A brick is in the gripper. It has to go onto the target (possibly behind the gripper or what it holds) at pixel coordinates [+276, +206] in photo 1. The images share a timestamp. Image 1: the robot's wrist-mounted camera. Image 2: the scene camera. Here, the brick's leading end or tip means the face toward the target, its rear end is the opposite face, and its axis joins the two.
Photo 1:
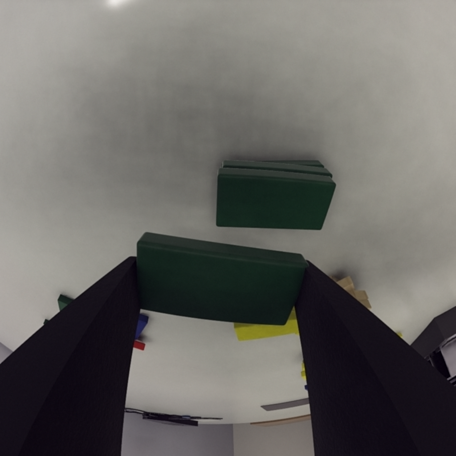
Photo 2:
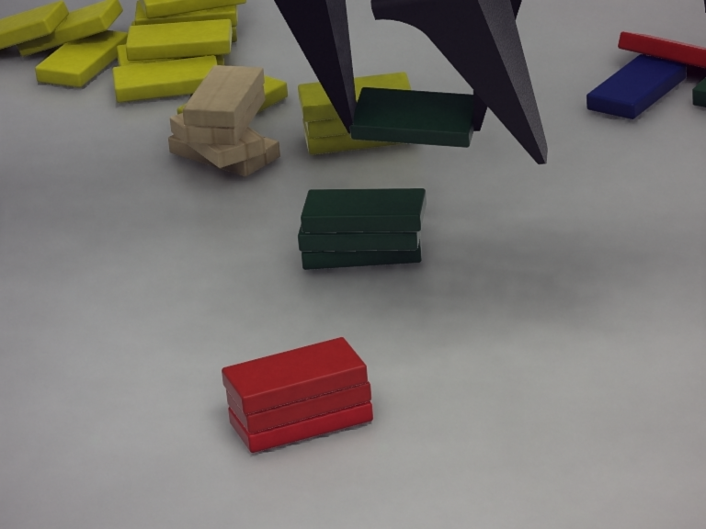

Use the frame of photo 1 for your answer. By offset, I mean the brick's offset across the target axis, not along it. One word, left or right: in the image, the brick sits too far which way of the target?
left

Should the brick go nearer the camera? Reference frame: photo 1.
Yes

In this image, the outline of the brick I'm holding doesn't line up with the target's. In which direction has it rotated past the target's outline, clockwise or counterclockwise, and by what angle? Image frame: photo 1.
Clockwise, 7°.

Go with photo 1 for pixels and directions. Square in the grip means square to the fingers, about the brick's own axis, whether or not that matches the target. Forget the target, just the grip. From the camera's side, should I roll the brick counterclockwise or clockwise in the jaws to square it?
counterclockwise

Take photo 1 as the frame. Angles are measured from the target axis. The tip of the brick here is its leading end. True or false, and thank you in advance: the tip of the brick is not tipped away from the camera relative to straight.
False

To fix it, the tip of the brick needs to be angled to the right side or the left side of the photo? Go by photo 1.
It needs to be angled to the right side.

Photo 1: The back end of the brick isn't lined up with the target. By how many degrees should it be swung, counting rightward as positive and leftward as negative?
-4°

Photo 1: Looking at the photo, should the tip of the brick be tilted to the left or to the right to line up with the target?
To the right.
